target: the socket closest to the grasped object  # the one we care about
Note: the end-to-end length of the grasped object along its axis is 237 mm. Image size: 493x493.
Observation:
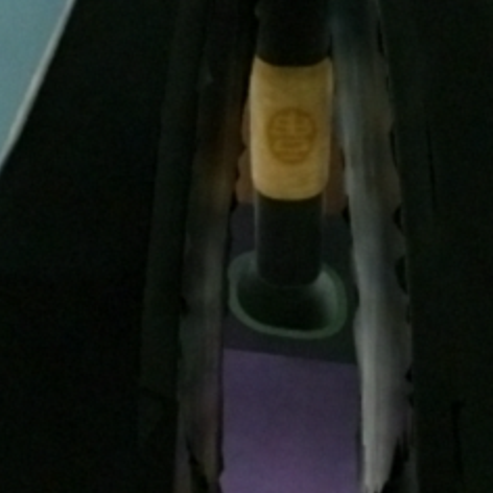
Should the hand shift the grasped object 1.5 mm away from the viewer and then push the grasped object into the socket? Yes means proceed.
No. That move goes the wrong way. Tilt the grasped object's tail end 8° to the right and 19° away from the viewer, pivoting on its leading end. Shift the grasped object 1.5 mm toward the viewer. Then guide it straight in.
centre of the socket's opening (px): [287, 293]
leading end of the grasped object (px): [289, 263]
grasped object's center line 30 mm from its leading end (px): [291, 85]
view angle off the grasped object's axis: 31°
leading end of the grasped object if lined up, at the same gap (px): [292, 274]
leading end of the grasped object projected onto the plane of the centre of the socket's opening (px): [283, 282]
